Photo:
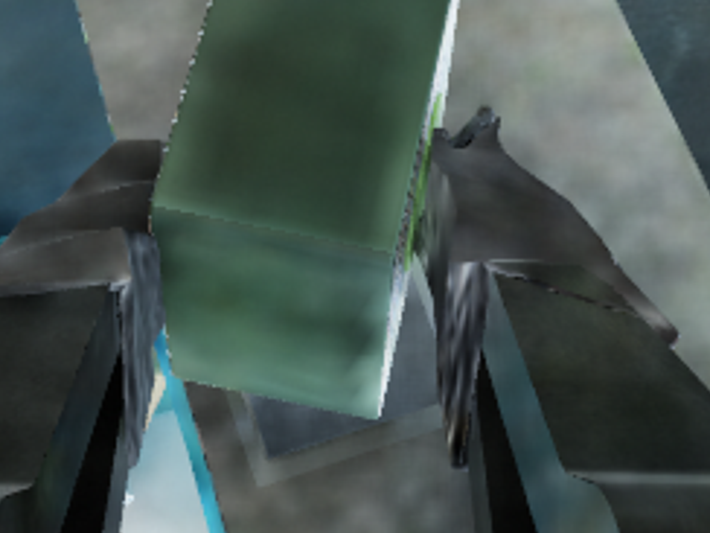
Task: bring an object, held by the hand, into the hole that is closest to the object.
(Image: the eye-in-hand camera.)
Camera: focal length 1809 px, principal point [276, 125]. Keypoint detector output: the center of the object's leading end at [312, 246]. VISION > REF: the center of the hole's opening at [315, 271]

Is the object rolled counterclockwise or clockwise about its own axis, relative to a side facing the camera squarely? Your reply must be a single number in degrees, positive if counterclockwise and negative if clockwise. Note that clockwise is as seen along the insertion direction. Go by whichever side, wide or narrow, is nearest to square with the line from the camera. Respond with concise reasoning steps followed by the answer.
Across its leading end, its midline runs from [215, 227] to [411, 265]
Square to the camera, that would run from [212, 244] to [413, 248]
So it's rolled about 11° clockwise
So: -11

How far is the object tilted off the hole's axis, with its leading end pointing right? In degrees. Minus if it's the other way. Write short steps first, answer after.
Leading end at [312, 246]
30 mm back along its center line: [315, 98]
If it were straight, that would be at [273, 100]
The difference has a component of 41.1 px right
At about 10.68 px/mm, that's 41.1 / 10.68 = 3.8 mm
Its tail end leans asin(3.8 / 30) = 7° that way, so its leading end points left
So: -7

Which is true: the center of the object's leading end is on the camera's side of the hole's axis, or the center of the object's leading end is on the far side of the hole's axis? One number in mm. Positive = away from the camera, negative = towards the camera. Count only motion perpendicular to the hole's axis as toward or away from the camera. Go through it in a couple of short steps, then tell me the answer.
Leading end at [312, 246], hole at [315, 271]
Gap along the axis ≈ 5.3 mm
Pushed straight in, it lands at [318, 268]
Its miss has a component of 1.9 px away from the camera
Scale that way ≈ 8.09 px/mm
Offset = 1.9 / 8.09 = 0.2 mm
So: 0.2

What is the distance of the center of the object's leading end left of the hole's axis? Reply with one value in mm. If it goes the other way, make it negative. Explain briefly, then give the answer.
Leading end at [312, 246], hole at [315, 271]
Gap along the axis ≈ 5.3 mm
Pushed straight in, it lands at [318, 268]
Its miss has a component of 4.1 px right
Scale that way ≈ 9.07 px/mm
Offset = 4.1 / 9.07 = 0.5 mm
So: -0.5

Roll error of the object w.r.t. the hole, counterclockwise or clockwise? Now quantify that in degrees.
clockwise, 29°

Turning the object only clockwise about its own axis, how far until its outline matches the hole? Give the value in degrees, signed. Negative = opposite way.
-29

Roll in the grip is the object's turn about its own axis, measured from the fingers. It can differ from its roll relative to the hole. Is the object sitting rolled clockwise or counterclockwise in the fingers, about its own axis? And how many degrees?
clockwise, 12°
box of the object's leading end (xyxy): [172, 85, 442, 425]
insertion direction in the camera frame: [0.14, 0.51, 0.85]
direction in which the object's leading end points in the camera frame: [0.01, 0.52, 0.86]
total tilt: 8°
